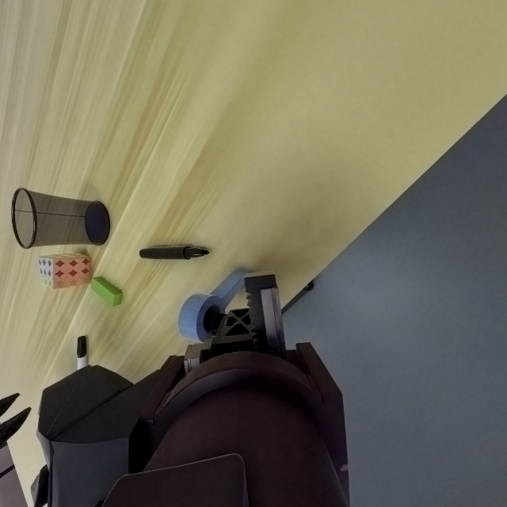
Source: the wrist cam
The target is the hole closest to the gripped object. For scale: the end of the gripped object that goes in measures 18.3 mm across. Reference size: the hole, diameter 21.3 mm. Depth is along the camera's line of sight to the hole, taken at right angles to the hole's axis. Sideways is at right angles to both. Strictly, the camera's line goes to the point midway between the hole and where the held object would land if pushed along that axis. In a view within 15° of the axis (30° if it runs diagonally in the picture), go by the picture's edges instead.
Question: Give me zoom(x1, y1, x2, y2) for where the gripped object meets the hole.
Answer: zoom(160, 280, 260, 380)
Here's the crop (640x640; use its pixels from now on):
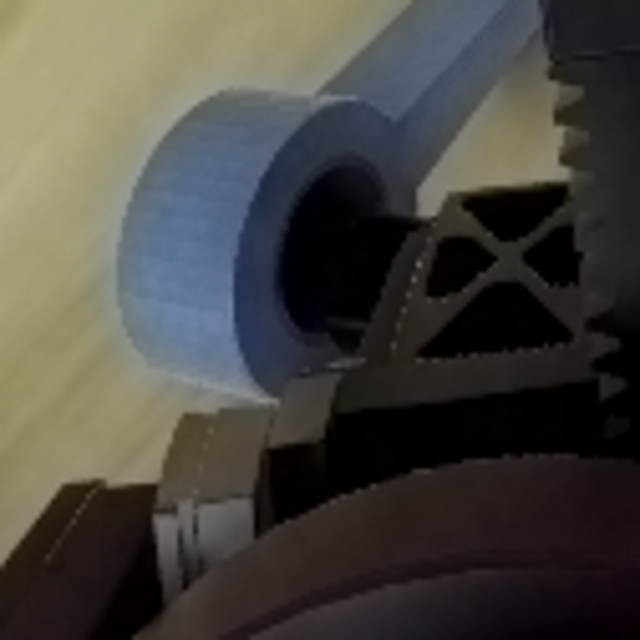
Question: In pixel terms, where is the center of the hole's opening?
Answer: (335, 247)
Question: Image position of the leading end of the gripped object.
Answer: (367, 284)
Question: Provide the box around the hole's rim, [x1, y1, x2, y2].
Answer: [280, 164, 384, 335]
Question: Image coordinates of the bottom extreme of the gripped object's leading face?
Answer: (353, 359)
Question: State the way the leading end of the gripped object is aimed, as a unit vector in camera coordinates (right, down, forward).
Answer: [-0.88, 0.08, 0.47]
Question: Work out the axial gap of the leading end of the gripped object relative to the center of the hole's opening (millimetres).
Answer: 2.6 mm
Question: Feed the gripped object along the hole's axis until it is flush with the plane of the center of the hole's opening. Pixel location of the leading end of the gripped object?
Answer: (351, 280)
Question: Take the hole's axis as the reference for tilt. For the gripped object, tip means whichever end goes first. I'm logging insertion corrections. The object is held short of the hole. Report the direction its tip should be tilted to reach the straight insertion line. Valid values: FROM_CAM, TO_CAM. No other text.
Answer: TO_CAM
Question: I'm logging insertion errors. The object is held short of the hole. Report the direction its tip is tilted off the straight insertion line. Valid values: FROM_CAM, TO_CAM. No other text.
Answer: FROM_CAM
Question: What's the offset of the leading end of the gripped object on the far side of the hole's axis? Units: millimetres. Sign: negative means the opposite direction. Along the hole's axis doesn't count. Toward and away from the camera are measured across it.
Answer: 5.2
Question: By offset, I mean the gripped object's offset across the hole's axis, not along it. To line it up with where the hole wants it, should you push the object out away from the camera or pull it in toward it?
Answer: Pull in
